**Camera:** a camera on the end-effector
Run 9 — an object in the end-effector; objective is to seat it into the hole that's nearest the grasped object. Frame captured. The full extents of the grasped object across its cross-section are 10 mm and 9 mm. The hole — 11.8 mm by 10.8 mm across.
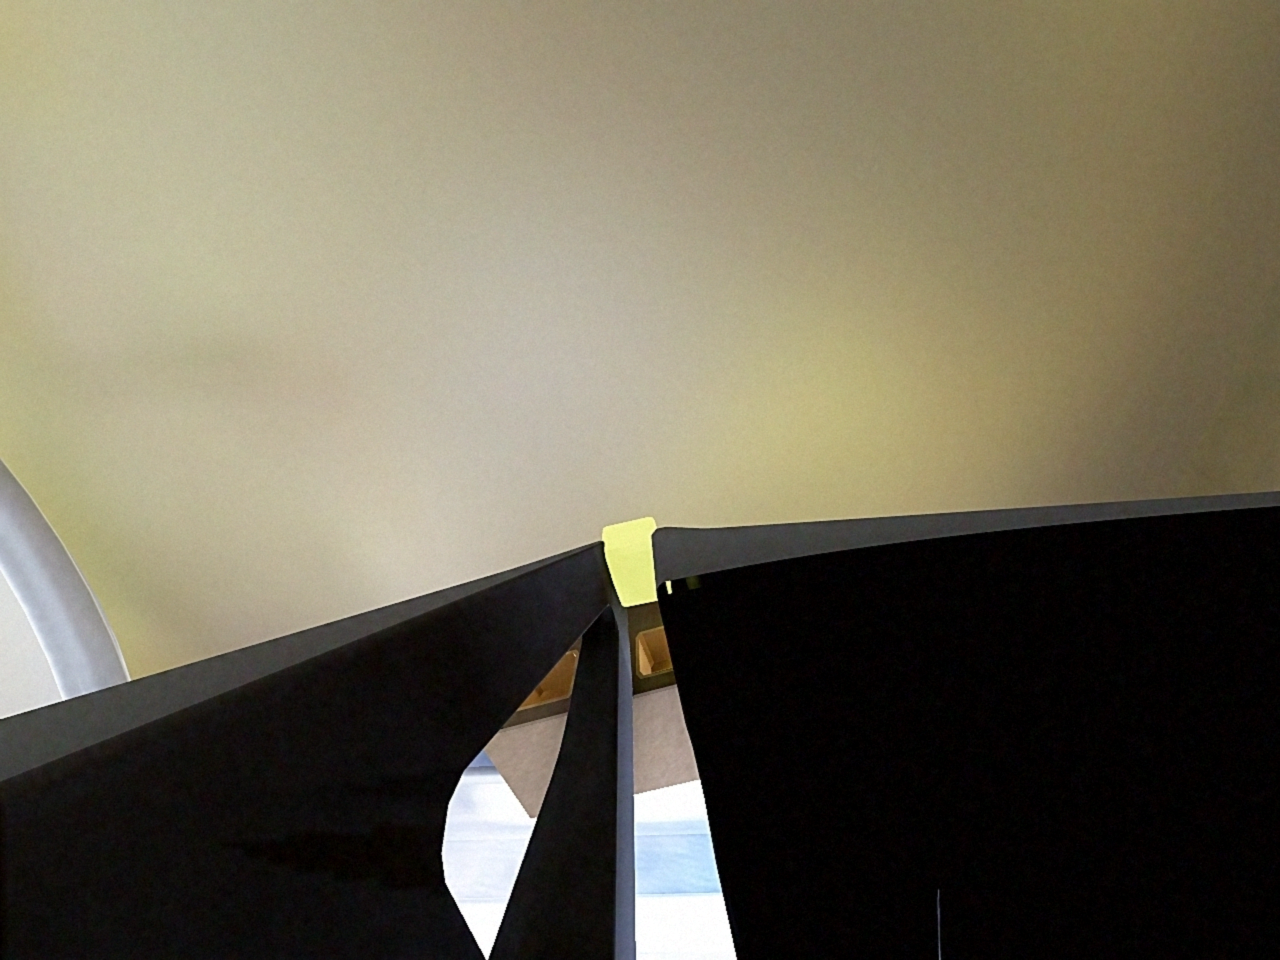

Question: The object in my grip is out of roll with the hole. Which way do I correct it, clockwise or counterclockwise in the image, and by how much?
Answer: Counterclockwise, by 3°.

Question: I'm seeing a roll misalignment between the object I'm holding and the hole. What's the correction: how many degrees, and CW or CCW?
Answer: 3° CCW

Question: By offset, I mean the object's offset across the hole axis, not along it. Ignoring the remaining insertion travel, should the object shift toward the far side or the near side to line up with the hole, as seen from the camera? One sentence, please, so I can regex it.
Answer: It should shift toward the near side.

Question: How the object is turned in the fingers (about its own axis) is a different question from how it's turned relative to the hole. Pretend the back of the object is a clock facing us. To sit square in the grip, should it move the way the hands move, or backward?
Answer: It should move backward, 2°.

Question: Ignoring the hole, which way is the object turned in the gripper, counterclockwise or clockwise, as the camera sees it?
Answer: It's turned clockwise in the gripper.

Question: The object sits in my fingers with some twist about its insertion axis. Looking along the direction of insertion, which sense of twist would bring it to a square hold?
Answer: Counterclockwise

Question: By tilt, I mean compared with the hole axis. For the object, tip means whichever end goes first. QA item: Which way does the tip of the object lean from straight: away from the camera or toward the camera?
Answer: The tip leans 9° away from the camera.

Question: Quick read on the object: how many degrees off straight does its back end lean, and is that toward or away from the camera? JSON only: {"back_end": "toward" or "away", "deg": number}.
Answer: {"back_end": "toward", "deg": 9}
